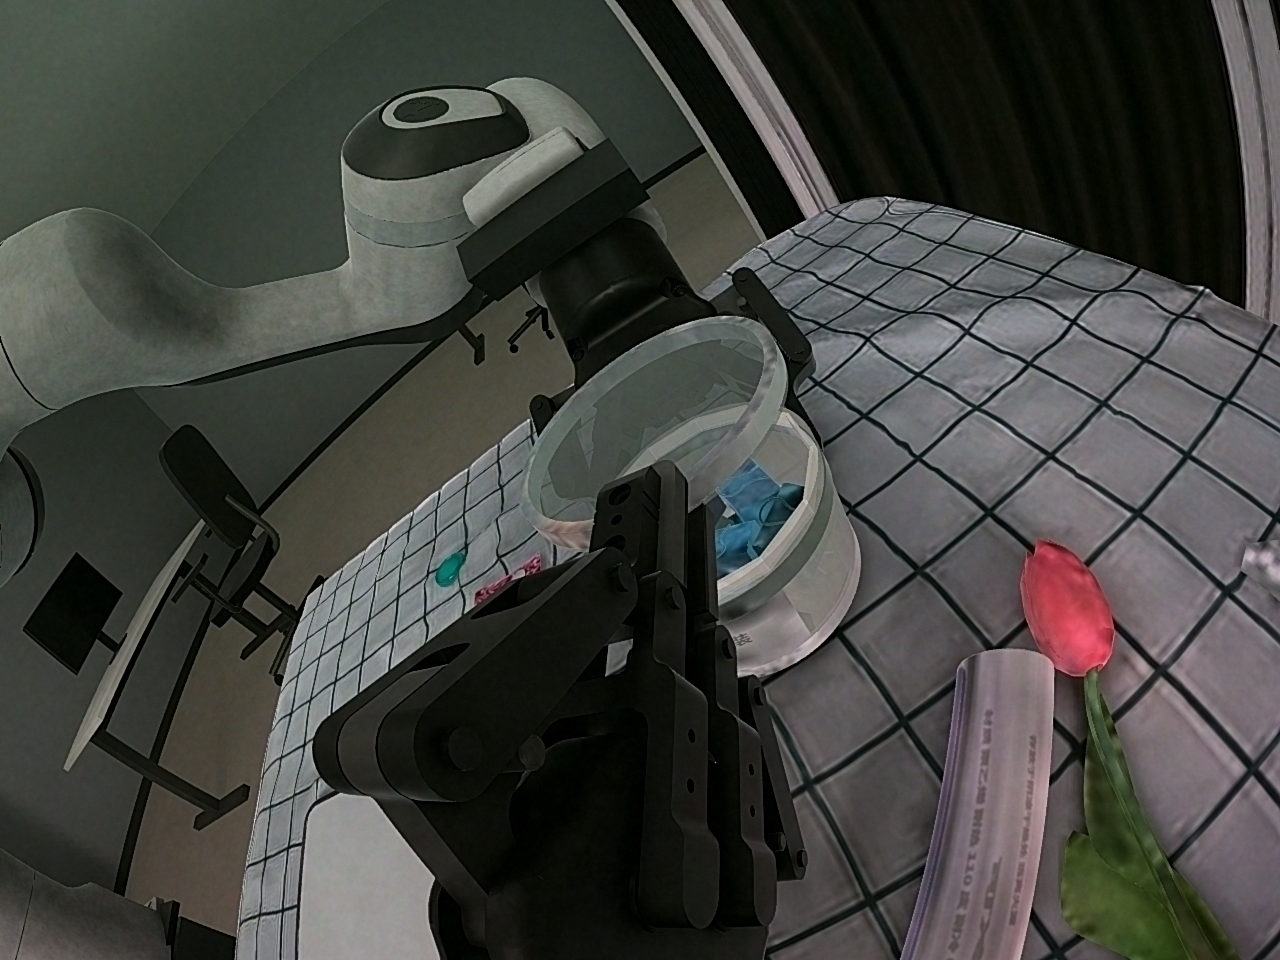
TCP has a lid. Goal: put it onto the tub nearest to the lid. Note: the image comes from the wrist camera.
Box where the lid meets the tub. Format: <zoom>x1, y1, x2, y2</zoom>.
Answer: <zoom>380, 180, 920, 720</zoom>
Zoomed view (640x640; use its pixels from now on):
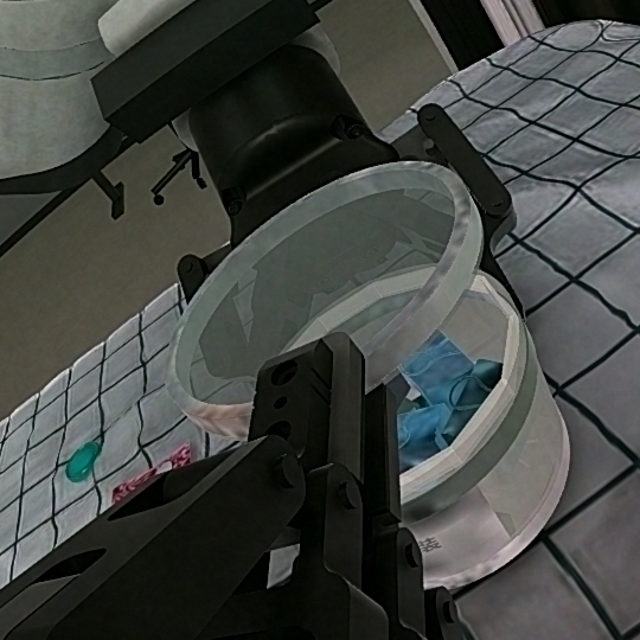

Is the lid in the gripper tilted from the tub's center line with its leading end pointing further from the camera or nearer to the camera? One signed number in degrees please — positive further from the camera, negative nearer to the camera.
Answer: -1

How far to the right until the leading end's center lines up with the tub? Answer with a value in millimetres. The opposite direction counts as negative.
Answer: 0

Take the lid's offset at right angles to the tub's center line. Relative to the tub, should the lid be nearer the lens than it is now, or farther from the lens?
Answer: Farther

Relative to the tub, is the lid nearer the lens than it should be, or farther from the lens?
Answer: Nearer

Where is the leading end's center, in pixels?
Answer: (321, 297)

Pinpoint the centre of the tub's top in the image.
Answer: (375, 370)

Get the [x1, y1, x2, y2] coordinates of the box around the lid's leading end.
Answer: [184, 185, 483, 441]

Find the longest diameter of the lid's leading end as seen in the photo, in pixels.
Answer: 353 px

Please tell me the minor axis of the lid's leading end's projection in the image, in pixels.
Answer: 176 px

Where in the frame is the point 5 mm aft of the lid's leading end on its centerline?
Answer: (311, 284)

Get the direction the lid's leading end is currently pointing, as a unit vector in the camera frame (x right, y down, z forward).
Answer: [0.54, 0.65, 0.53]

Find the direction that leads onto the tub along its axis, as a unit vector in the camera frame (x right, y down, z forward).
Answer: [0.54, 0.65, 0.54]

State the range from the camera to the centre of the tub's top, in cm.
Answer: 21.5 cm

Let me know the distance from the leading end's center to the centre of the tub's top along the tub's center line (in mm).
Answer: 34 mm
